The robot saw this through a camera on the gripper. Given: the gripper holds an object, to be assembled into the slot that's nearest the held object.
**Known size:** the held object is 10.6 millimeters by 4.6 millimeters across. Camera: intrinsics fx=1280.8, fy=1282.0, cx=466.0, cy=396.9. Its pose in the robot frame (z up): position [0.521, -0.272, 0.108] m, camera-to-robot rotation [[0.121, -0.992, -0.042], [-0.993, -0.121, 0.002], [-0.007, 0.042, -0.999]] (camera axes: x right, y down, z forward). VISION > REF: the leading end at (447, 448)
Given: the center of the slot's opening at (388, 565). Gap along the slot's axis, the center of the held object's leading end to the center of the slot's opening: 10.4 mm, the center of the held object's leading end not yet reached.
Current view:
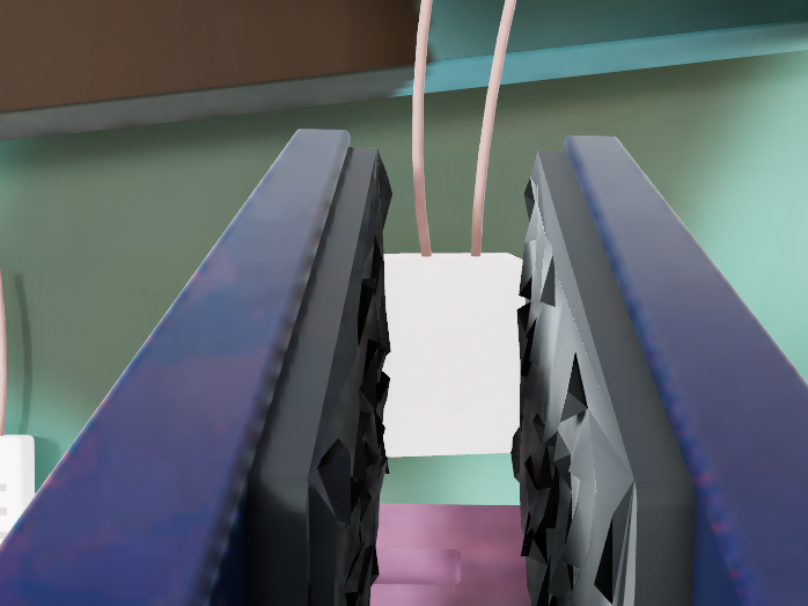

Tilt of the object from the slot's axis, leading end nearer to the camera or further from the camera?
nearer

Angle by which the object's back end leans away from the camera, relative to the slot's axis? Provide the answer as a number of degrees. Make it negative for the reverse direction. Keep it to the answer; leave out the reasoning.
11

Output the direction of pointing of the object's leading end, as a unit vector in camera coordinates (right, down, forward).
[-0.02, 0.97, 0.22]

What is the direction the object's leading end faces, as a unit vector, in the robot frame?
[-0.98, -0.10, -0.18]

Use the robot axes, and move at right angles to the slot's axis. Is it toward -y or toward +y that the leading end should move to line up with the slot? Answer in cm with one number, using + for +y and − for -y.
0.46

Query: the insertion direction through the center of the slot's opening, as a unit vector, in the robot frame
[-0.93, -0.10, -0.36]

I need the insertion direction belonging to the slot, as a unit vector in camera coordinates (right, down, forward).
[-0.01, 0.92, 0.40]

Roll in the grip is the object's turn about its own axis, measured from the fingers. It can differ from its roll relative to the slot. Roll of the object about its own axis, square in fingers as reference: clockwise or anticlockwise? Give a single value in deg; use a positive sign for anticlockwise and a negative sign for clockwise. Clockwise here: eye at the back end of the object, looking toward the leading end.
10

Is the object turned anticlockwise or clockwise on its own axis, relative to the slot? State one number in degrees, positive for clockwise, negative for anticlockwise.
-12

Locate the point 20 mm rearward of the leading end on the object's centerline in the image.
(451, 181)

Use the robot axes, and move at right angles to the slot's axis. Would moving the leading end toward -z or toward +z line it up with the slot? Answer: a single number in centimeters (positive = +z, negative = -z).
-0.01

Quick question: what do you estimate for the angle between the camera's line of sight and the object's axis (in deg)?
75

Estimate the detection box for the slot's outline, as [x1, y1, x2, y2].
[312, 547, 461, 585]

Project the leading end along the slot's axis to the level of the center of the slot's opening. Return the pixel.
(447, 567)

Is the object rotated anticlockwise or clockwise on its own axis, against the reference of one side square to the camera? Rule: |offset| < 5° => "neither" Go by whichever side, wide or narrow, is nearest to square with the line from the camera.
anticlockwise

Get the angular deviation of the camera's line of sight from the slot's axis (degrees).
59

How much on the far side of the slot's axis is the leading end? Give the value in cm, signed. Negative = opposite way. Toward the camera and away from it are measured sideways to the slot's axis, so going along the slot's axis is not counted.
-0.04

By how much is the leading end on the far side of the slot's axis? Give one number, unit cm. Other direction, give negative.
-0.04
